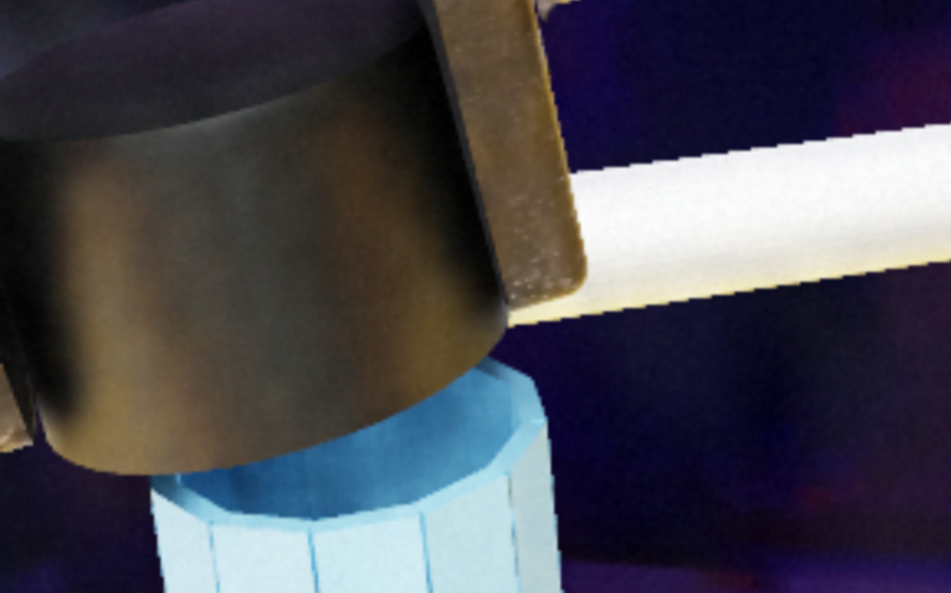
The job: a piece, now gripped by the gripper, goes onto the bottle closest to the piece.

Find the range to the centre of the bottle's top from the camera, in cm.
20.9 cm
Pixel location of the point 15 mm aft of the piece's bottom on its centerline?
(236, 194)
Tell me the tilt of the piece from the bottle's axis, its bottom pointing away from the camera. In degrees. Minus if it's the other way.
-4
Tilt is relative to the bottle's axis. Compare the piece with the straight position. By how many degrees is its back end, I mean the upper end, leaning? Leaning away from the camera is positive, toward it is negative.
+4°
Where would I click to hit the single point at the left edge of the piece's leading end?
(45, 426)
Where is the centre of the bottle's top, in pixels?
(348, 430)
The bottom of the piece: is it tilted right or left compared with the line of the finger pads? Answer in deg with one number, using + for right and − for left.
0
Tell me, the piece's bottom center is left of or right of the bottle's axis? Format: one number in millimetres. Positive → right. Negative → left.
-4.4
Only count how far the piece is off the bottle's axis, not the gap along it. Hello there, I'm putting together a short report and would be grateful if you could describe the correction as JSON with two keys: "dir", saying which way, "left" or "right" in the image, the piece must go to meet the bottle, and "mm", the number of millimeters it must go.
{"dir": "right", "mm": 4.4}
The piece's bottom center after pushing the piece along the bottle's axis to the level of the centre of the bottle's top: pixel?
(291, 420)
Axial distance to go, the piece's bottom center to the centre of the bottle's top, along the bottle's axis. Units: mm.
5.4 mm
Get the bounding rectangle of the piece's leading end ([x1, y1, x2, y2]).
[48, 265, 511, 476]
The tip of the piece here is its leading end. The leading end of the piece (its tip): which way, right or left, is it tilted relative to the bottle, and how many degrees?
Right, 8°
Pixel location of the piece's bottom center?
(284, 361)
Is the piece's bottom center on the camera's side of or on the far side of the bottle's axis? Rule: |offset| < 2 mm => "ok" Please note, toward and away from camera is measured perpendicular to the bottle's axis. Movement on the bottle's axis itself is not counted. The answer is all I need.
far side
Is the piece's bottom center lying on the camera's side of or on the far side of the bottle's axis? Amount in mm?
3.3 mm to the far side
